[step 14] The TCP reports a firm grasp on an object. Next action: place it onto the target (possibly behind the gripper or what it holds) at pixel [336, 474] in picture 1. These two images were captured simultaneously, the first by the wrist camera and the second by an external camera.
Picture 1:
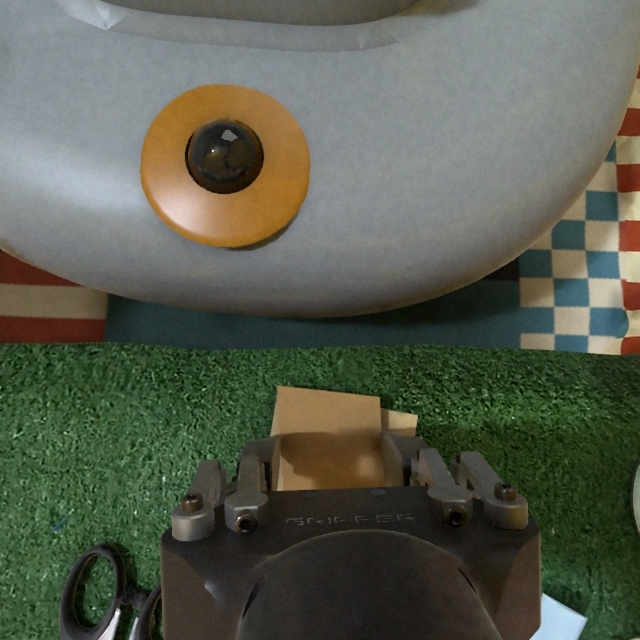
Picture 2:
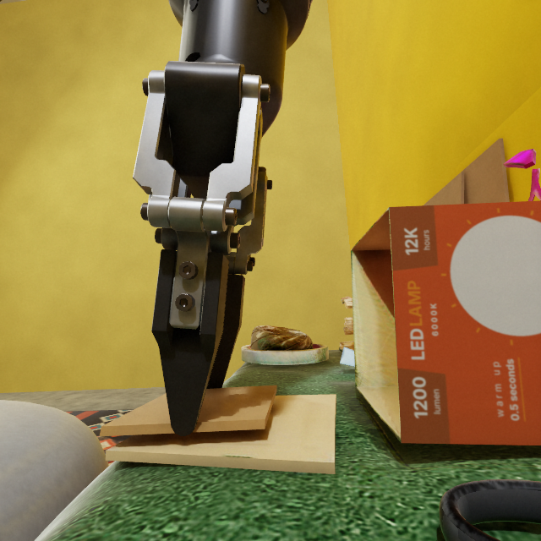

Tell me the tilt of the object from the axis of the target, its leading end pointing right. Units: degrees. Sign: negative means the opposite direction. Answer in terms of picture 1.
0
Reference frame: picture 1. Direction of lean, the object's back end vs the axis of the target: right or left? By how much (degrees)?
0 deg
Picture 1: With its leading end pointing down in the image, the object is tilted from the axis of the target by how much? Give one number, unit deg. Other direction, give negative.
-1
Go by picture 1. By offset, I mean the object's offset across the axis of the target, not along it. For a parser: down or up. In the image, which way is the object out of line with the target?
up
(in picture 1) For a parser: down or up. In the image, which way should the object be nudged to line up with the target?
down
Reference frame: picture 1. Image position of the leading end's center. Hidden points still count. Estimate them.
[329, 443]
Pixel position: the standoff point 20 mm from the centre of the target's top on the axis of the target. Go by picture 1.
[339, 484]
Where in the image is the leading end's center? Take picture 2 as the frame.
[205, 410]
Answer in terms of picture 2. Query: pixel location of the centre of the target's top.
[245, 417]
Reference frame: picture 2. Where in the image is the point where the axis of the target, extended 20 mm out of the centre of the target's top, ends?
[243, 367]
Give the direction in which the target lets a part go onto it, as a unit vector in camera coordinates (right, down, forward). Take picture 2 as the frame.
[0.05, 0.99, -0.14]
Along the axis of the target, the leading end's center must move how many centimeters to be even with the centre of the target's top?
0.4 cm
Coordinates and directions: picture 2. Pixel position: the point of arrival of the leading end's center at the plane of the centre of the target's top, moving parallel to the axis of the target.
[205, 421]
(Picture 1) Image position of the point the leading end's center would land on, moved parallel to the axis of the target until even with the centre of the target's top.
[329, 441]
